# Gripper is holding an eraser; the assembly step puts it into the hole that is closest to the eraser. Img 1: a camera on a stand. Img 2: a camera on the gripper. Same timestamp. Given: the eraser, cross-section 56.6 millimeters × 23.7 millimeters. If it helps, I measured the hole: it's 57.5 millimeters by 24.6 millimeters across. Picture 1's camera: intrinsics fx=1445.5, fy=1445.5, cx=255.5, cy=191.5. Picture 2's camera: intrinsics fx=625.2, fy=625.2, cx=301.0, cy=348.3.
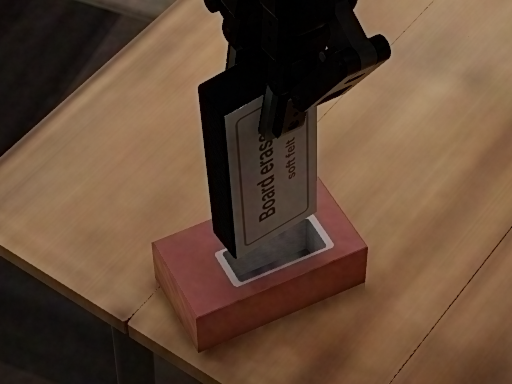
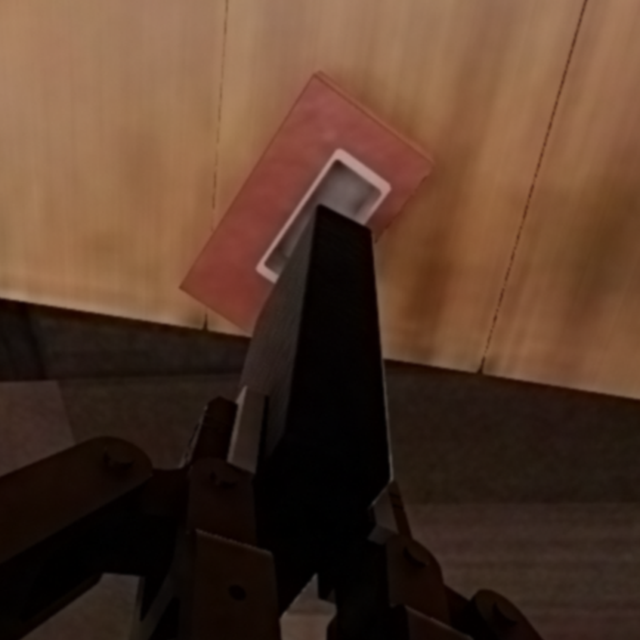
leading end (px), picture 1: [265, 222]
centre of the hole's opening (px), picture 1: [274, 249]
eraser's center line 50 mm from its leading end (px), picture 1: [262, 172]
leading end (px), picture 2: [312, 276]
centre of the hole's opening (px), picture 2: [320, 229]
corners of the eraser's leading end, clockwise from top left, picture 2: [318, 201], [374, 229], [306, 342], [256, 318]
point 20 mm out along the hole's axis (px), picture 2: [317, 242]
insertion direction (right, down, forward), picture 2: [0.10, -0.43, 0.90]
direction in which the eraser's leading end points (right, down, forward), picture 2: [0.07, -0.52, 0.85]
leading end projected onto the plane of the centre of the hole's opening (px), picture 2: [318, 250]
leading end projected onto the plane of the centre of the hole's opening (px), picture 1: [265, 260]

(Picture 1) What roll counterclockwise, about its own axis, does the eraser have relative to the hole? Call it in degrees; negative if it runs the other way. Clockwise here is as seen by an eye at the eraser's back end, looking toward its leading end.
7

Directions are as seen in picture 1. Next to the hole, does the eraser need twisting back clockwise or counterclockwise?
clockwise

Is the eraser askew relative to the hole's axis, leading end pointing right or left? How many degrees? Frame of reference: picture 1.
right, 1°

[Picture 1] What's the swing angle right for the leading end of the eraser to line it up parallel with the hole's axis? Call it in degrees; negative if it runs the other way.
-1

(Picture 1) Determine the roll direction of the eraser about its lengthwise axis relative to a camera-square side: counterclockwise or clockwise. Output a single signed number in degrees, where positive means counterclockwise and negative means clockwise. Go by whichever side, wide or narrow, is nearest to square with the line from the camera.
32

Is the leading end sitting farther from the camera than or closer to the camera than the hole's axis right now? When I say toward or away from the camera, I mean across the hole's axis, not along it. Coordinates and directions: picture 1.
closer

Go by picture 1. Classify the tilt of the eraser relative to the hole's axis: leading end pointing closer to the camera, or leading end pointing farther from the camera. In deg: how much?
farther, 6°

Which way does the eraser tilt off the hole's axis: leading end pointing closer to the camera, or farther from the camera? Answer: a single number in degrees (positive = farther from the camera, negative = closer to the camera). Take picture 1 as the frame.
6
